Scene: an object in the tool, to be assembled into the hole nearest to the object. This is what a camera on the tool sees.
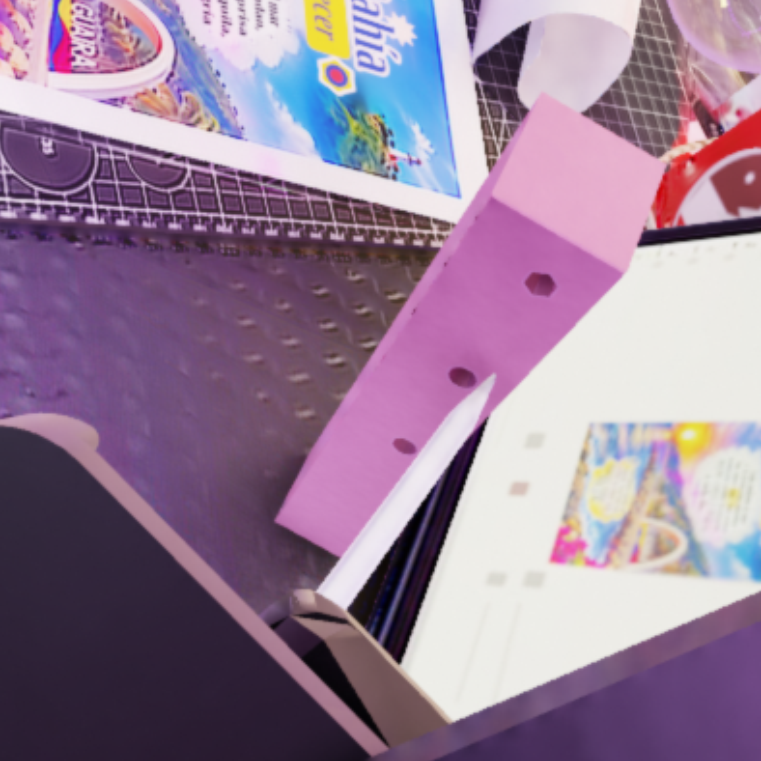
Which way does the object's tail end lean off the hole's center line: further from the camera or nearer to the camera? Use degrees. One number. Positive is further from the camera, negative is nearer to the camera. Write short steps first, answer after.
If it were straight, the object would be seen about 50° from end-on
It's seen about 40° from end-on
Its tail end leans 50 - 40 = 10° nearer to the camera, so its leading end points further from the camera
Answer: -10
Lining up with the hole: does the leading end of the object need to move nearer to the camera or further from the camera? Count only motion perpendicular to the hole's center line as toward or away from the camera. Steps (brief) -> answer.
Leading end at (494, 375), hole at (462, 377)
Gap along the axis ≈ 0.6 mm
Pushed straight in, it lands at (495, 373)
Its miss has a component of 16.1 px nearer to the camera
Scale that way ≈ 2.71 px/mm
Offset = 16.1 / 2.71 = 5.9 mm
Answer: further
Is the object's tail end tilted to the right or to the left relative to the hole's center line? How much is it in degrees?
8° left
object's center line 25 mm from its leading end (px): (450, 436)
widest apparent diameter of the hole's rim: 29 px
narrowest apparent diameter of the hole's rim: 19 px
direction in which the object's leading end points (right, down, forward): [0.52, -0.62, 0.59]
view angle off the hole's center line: 51°
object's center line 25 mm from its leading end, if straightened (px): (459, 456)
